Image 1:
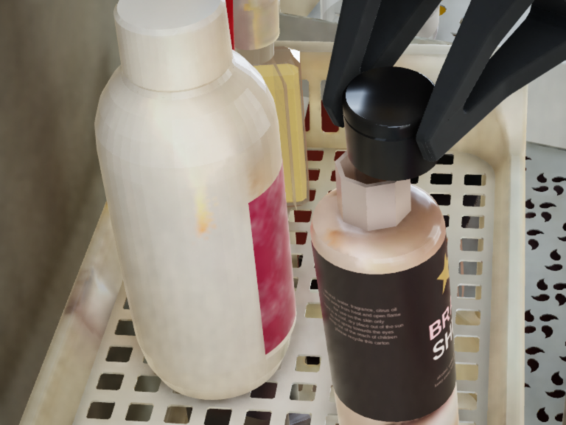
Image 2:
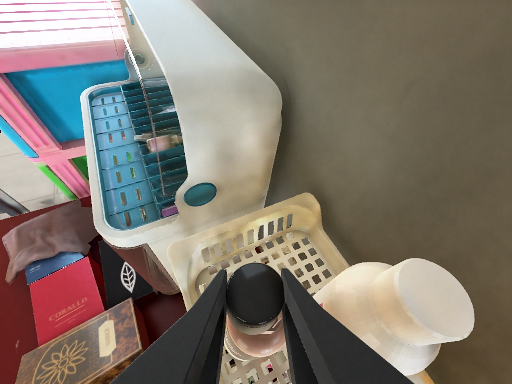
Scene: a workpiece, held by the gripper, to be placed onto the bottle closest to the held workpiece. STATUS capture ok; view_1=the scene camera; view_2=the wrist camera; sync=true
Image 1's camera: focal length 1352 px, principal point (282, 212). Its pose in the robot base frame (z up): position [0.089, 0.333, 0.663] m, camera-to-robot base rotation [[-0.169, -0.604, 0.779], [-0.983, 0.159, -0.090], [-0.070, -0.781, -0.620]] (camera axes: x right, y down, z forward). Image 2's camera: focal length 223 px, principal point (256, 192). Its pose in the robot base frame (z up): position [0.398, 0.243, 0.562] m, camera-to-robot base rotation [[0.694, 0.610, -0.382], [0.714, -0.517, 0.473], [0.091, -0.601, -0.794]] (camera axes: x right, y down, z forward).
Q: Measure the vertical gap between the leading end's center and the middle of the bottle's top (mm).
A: 8.6 mm

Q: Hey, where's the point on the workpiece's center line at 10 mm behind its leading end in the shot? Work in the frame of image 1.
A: (394, 121)

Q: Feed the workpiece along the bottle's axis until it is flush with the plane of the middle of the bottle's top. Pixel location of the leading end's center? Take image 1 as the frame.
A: (394, 173)

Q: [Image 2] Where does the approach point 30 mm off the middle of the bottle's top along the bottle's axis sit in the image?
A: (275, 295)

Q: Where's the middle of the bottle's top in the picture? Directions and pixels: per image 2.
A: (266, 308)

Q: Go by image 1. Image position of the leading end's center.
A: (394, 148)

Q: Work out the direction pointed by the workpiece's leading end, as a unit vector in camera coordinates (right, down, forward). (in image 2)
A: [-0.02, 0.66, 0.75]

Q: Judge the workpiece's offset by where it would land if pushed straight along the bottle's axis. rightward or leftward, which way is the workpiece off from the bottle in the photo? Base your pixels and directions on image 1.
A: rightward

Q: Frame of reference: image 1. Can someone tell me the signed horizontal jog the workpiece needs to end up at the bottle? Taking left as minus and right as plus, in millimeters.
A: -6.3 mm

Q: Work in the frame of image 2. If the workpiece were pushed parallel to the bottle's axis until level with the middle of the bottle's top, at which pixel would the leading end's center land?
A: (251, 307)

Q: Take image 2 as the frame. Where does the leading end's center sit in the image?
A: (253, 303)

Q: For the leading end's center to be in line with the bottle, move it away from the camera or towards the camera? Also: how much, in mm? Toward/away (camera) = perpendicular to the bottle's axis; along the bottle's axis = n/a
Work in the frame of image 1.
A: away, 4.6 mm

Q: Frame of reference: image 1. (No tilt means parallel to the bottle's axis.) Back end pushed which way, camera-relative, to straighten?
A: Away from the camera.

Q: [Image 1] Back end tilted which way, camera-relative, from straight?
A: Toward the camera.

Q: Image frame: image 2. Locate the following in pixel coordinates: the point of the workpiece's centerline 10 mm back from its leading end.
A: (253, 297)

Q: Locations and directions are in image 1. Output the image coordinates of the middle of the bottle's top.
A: (372, 164)

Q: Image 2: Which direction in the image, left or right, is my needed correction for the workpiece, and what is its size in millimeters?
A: Right, 7.8 mm

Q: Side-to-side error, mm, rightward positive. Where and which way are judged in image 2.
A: -7.8 mm

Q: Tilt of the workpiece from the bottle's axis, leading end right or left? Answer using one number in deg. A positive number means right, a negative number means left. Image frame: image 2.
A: +4
